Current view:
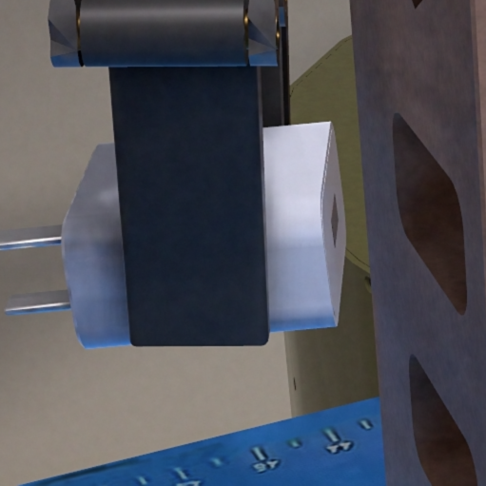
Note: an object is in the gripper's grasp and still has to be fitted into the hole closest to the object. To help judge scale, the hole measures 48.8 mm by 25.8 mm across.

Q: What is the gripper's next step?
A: Tilt the object's tail end 4° toward the bottom of the picture and 15° toward the viewer, pivoting on its leading end. Shift the object 1 mm toward the bottom of the picture and 2 mm toward the viewer. Then slide it straight in.
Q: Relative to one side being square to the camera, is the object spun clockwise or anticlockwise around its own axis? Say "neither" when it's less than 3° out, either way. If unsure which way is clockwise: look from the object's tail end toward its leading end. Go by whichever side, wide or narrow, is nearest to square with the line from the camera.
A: Clockwise
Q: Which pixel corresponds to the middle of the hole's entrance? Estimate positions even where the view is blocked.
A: (427, 210)
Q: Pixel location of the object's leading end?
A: (335, 220)
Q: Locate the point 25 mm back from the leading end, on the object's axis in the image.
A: (199, 232)
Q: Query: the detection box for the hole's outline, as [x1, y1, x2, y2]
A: [390, 101, 469, 328]
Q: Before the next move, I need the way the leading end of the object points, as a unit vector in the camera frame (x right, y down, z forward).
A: [0.99, -0.09, -0.05]
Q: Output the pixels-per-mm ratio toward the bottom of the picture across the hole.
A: 5.5
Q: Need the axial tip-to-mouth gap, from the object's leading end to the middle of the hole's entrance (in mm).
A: 17
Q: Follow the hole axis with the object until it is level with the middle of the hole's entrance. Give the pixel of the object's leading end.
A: (424, 205)
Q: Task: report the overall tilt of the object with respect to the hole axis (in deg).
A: 16
